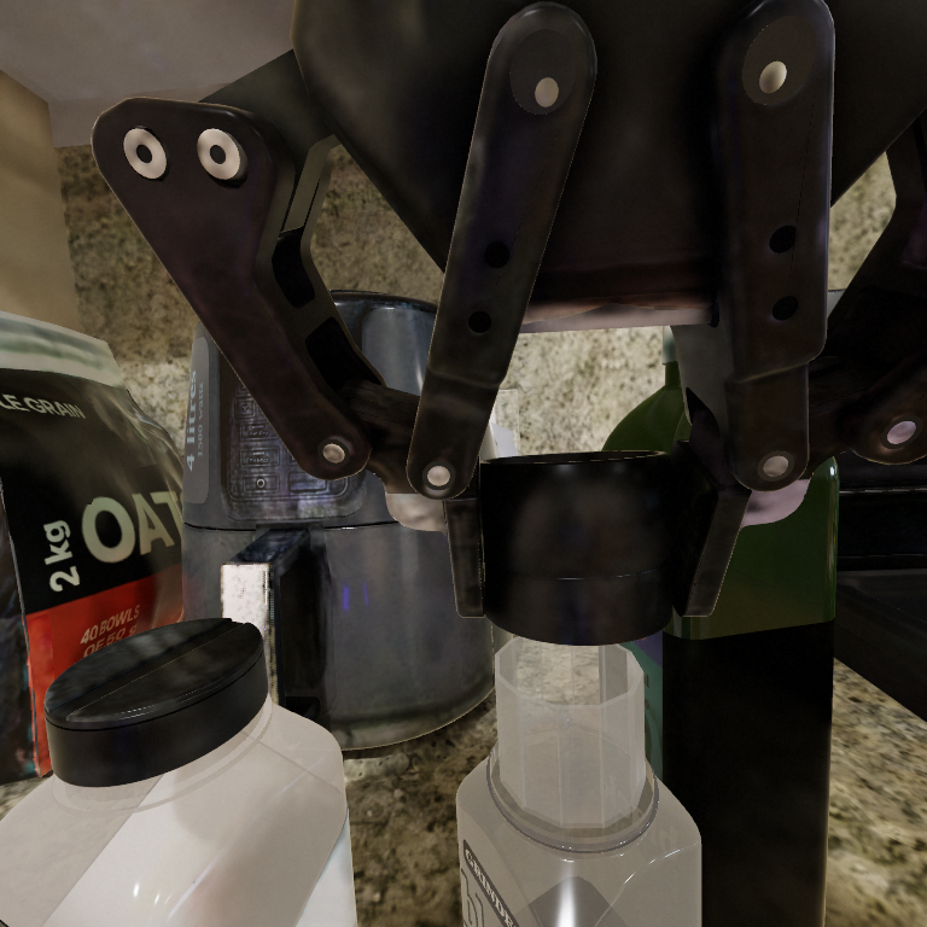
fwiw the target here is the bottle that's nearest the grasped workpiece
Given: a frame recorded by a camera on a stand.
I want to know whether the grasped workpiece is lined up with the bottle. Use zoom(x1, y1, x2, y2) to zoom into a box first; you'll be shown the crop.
zoom(390, 400, 840, 850)
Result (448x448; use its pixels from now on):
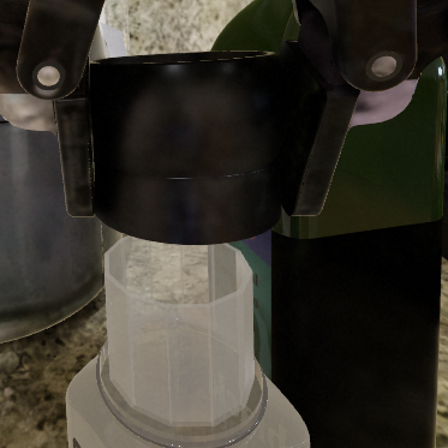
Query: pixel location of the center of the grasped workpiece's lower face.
x=182, y=204
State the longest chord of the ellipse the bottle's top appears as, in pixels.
149
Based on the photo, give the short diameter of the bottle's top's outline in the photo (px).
79
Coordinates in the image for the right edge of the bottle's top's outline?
x=250, y=266
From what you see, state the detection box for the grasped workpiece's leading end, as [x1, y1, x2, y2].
[93, 177, 280, 246]
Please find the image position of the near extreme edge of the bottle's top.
x=175, y=308
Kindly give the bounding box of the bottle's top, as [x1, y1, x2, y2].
[103, 228, 250, 308]
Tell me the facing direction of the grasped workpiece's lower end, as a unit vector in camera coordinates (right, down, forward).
[0.06, 1.00, 0.05]
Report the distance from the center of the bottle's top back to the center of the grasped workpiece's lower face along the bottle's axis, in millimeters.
21
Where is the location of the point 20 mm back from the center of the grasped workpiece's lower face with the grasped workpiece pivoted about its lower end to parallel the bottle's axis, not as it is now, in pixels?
x=180, y=130
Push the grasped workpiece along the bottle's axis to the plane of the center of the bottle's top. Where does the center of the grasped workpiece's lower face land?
x=185, y=279
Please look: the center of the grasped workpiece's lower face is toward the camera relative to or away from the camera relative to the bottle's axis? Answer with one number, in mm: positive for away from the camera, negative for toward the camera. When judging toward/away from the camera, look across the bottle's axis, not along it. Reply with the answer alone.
-8
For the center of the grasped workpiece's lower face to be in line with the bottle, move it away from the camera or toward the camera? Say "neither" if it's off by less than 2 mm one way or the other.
Away
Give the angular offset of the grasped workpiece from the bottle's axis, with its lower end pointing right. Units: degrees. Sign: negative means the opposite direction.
1
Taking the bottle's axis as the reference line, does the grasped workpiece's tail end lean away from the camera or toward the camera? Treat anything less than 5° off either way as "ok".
ok
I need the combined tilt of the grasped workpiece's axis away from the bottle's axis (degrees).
3
